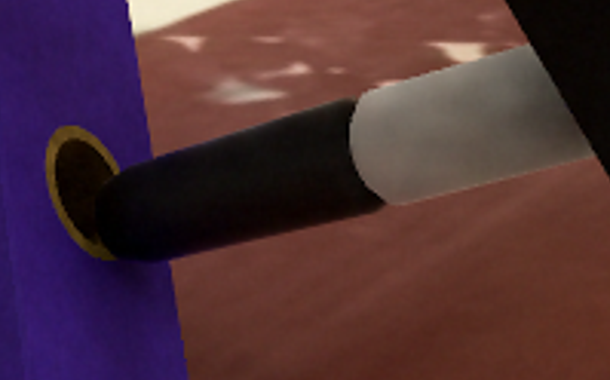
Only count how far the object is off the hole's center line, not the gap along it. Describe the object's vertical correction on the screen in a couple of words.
Move it up

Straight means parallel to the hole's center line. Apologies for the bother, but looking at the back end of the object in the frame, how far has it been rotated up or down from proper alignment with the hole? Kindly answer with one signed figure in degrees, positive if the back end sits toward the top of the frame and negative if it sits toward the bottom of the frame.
-5°

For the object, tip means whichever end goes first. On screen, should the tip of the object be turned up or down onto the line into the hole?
down

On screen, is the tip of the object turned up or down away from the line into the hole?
up

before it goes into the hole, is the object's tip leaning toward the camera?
no
